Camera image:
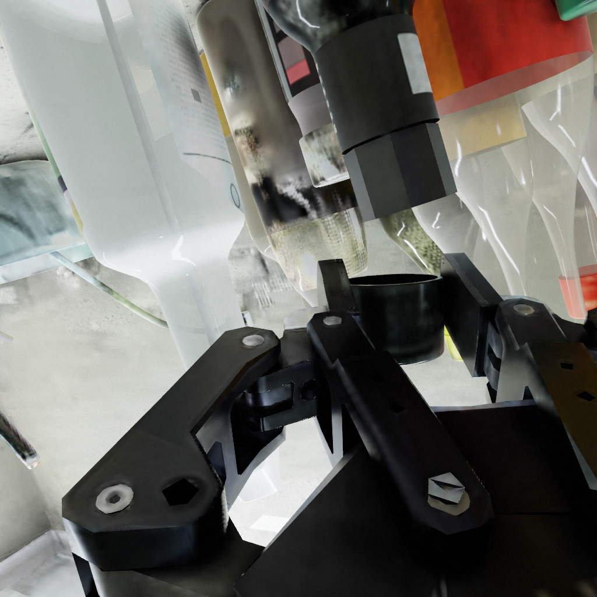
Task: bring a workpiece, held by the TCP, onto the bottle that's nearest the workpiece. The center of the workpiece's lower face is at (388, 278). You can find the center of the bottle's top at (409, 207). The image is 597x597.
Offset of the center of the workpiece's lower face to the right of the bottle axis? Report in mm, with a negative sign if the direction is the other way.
-12.1
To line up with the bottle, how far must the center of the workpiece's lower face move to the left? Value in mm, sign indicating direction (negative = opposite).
-12.1
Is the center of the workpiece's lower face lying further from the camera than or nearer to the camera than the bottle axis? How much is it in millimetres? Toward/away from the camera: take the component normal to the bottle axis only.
Unclear from this view: probably between 13.0 mm nearer and 17.0 mm further. A closer look or another angle would help.
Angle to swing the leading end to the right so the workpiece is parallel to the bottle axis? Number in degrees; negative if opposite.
-14
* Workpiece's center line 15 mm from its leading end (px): (390, 325)
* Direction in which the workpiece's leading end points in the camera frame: [-0.07, -0.99, -0.13]
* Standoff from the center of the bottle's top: 19.1 mm
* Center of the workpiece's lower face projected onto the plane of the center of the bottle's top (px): (370, 219)
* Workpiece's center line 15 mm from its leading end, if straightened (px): (402, 323)
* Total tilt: 14°
